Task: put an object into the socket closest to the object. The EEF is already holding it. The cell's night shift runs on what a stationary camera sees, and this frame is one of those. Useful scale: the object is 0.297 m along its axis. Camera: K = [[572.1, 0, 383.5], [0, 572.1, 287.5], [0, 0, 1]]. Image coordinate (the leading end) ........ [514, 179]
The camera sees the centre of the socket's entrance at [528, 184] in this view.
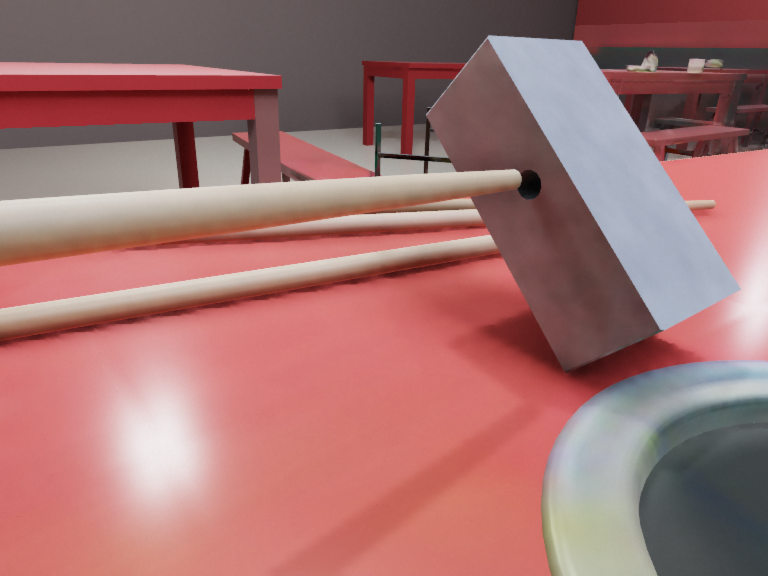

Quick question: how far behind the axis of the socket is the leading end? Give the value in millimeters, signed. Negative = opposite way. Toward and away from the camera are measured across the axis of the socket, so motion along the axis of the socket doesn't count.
-1

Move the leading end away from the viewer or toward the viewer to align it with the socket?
away

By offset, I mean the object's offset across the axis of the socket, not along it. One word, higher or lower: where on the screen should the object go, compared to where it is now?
lower

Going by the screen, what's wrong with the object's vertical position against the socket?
It's high

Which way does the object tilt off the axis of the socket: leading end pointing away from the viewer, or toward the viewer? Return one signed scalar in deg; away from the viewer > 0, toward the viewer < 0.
5

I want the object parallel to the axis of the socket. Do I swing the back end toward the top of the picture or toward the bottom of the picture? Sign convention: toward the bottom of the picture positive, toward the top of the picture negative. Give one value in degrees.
2

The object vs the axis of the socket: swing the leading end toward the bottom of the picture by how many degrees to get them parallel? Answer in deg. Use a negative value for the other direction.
-2

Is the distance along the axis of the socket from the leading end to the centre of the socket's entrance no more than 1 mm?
no
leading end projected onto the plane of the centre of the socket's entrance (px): [532, 176]
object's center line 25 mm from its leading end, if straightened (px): [426, 194]
